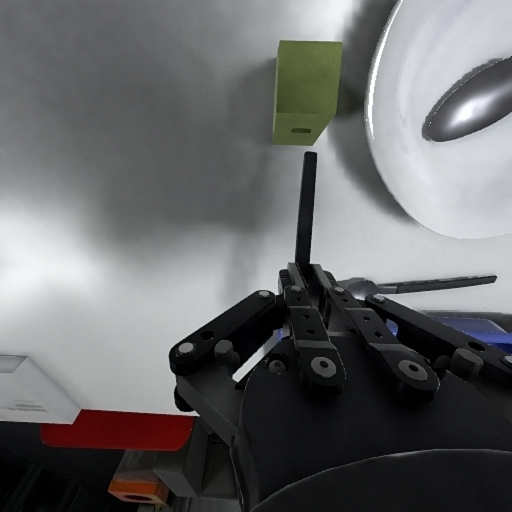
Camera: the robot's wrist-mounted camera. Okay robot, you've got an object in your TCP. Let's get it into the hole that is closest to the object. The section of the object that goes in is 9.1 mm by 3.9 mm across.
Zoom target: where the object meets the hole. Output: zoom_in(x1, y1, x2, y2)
zoom_in(260, 100, 360, 200)
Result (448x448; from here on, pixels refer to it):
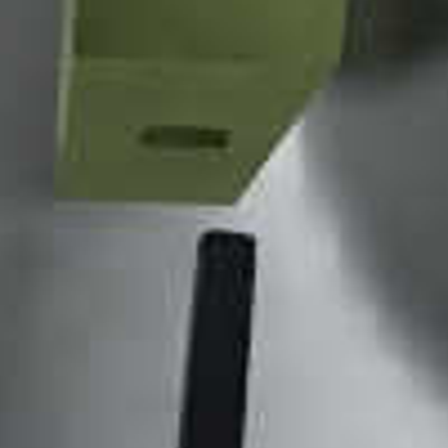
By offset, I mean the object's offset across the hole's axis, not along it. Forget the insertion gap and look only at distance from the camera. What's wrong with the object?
Too far from the camera.
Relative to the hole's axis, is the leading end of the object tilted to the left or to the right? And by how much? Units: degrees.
0°
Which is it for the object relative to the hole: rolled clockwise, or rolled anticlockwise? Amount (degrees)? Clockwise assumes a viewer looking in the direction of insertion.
Hard to tell from this view: probably between 20° clockwise and 13° anticlockwise. I'd look again from closer, or from another side.
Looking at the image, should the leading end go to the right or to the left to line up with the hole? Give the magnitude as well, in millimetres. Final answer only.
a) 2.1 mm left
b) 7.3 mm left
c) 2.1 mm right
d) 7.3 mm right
b
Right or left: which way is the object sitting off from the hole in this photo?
right
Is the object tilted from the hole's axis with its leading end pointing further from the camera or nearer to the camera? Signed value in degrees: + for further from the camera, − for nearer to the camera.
0
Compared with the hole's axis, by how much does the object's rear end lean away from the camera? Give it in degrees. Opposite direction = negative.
0
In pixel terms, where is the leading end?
(228, 231)
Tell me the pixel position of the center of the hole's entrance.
(184, 137)
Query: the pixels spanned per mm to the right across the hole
7.1
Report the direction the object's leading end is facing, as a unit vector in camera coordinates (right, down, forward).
[0.04, -0.98, -0.19]
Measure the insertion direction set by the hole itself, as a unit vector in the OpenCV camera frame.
[0.04, -0.98, -0.18]
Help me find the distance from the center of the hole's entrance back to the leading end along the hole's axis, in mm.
11.8 mm
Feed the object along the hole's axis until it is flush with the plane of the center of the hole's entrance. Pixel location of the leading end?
(235, 144)
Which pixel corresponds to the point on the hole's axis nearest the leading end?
(178, 225)
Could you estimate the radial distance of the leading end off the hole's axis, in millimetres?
8.1 mm
